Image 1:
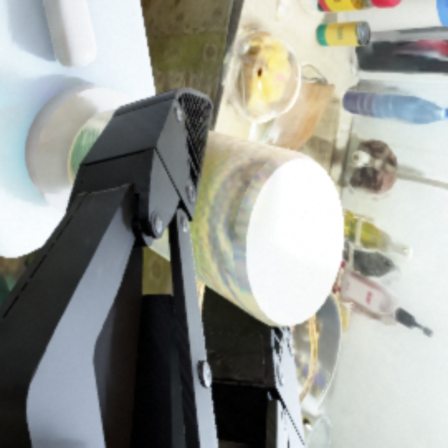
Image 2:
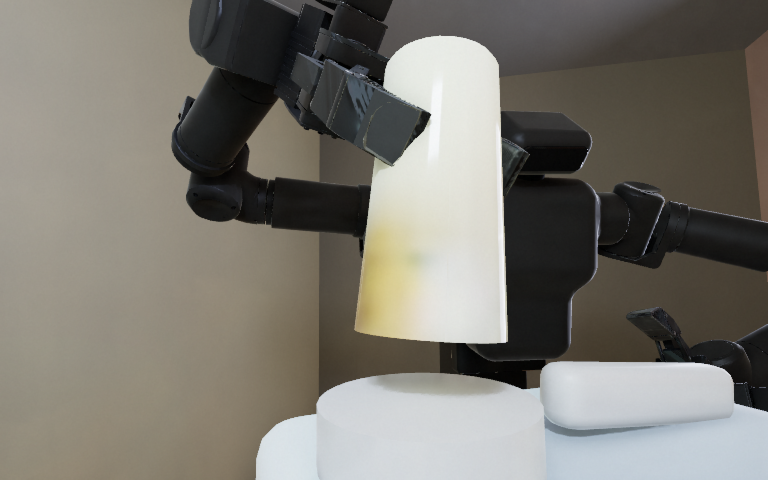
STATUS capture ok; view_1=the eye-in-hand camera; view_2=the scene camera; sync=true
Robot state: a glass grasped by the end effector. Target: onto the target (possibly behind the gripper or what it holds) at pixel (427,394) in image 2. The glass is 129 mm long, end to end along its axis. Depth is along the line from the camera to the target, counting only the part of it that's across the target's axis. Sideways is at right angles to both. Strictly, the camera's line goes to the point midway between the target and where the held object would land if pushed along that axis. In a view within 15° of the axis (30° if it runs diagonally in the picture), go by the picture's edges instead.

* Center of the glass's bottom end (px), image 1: (115, 159)
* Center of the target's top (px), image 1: (99, 152)
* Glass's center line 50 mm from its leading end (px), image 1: (159, 178)
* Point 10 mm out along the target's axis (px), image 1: (105, 156)
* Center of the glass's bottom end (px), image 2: (429, 334)
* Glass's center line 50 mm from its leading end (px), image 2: (434, 225)
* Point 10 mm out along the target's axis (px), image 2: (426, 370)
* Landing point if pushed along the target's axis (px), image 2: (430, 393)
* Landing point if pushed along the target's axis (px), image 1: (97, 150)

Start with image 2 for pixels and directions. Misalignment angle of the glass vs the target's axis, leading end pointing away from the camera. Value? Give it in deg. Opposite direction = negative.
-3.7

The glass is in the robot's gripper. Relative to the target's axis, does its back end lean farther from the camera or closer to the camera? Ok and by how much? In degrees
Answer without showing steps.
Farther, 3.7°

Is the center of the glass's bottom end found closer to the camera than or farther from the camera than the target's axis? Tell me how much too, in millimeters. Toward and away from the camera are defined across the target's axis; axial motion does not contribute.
Farther, 1.9 mm

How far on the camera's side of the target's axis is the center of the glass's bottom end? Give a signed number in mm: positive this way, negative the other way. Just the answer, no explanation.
-1.9

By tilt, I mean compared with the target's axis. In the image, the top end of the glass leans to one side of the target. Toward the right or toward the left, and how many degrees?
Toward the right, 3.8°

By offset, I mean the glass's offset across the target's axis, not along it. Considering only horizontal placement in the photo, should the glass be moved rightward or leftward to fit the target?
It should be moved leftward.

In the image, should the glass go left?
Yes

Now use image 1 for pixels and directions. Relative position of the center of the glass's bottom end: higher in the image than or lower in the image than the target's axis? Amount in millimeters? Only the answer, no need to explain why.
Higher, 1.0 mm

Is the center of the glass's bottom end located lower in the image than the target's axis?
No
